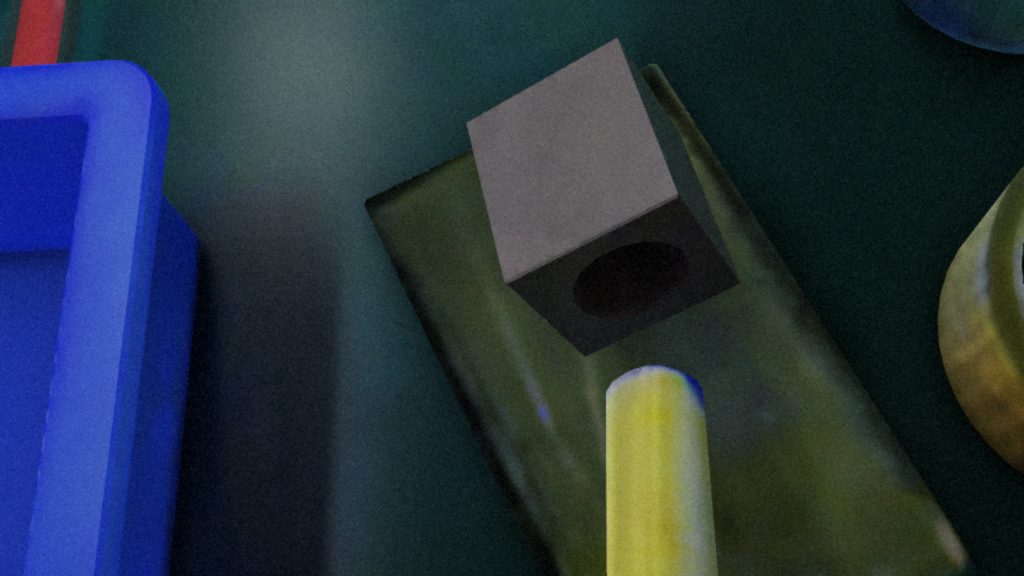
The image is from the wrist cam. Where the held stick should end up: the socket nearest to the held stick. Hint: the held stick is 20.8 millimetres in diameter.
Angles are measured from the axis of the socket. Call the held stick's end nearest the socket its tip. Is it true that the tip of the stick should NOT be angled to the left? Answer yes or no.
no
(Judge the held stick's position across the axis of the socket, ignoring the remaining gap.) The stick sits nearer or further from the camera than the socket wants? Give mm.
Further, 14.0 mm.
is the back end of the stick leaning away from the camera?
no
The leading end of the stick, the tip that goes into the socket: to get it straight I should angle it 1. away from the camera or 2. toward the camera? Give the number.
2
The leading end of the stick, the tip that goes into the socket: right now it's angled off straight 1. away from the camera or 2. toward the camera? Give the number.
1
